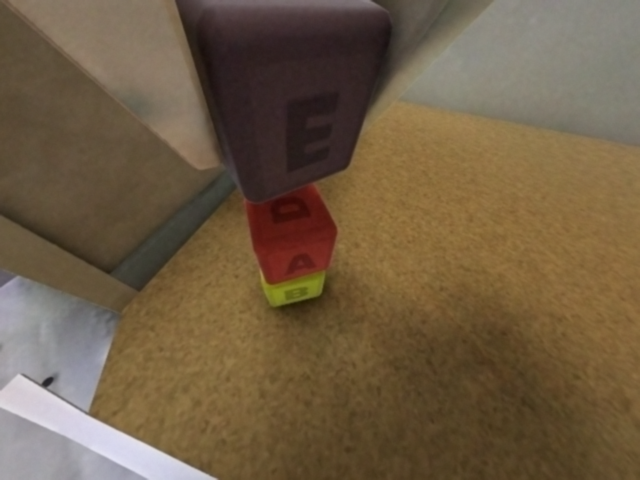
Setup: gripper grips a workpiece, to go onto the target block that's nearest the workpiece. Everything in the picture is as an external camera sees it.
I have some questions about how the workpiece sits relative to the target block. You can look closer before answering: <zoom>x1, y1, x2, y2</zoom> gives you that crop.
<zoom>130, 0, 480, 350</zoom>
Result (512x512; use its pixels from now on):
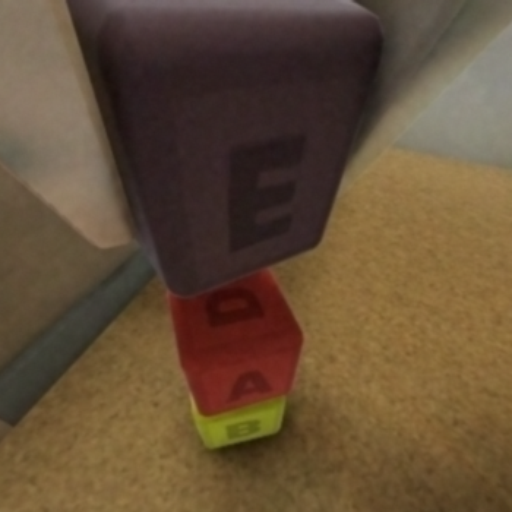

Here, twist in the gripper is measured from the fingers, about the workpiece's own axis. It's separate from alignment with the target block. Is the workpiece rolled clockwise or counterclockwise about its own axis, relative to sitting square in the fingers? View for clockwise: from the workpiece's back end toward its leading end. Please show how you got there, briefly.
Across its leading end, its midline runs from [142, 249] to [278, 207]
Square in the fingers, that would run from [139, 243] to [282, 211]
So it's rolled about 6° counterclockwise
Final answer: Counterclockwise

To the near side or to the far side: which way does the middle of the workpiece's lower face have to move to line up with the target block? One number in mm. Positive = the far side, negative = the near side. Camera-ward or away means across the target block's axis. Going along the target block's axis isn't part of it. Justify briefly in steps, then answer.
Leading end at [217, 226], target block at [231, 305]
Gap along the axis ≈ 23.9 mm
Pushed straight on, it lands at [226, 305]
Its miss has a component of 0.7 px to the far side
Scale that way ≈ 2.48 px/mm
Offset = 0.7 / 2.48 = 0.3 mm
Final answer: -0.3

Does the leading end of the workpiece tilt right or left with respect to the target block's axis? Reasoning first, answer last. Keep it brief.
Leading end at [217, 226]
30 mm back along its center line: [205, 22]
If it were straight, that would be at [194, 14]
The difference has a component of 10.6 px right
At about 7.89 px/mm, that's 10.6 / 7.89 = 1.3 mm
Its back end leans asin(1.3 / 30) = 2° that way, so its leading end points left
Final answer: Left

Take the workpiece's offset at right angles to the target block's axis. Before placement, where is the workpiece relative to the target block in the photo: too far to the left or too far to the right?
It's too far to the left.

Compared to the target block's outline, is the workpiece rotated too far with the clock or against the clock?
against

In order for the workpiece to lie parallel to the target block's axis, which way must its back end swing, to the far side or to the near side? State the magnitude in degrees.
7 deg to the far side

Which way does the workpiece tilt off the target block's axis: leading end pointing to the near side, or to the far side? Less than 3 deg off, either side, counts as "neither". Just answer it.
Far side

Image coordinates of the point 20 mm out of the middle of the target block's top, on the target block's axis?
[226, 242]

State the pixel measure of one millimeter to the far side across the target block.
2.5

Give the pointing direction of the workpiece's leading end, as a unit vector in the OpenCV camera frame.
[-0.13, 0.48, 0.86]
